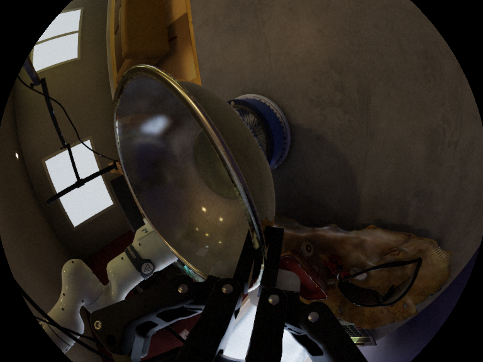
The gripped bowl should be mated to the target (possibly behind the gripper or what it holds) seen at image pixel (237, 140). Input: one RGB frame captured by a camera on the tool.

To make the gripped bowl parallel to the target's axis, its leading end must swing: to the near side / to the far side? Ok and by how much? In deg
0°
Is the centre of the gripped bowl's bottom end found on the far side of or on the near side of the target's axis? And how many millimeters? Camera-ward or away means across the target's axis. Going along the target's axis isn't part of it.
far side, 6 mm
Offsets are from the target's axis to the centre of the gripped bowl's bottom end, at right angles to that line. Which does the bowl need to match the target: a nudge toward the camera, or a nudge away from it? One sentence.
It needs a nudge toward the camera.
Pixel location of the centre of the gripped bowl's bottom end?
(219, 164)
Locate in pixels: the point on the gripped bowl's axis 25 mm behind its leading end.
(201, 174)
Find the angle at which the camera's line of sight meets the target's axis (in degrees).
42°
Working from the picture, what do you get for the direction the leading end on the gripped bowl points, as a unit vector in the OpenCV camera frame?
[0.60, -0.43, 0.68]
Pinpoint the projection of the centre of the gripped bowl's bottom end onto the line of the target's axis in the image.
(216, 148)
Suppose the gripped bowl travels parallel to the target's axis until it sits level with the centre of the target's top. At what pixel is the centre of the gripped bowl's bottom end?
(240, 154)
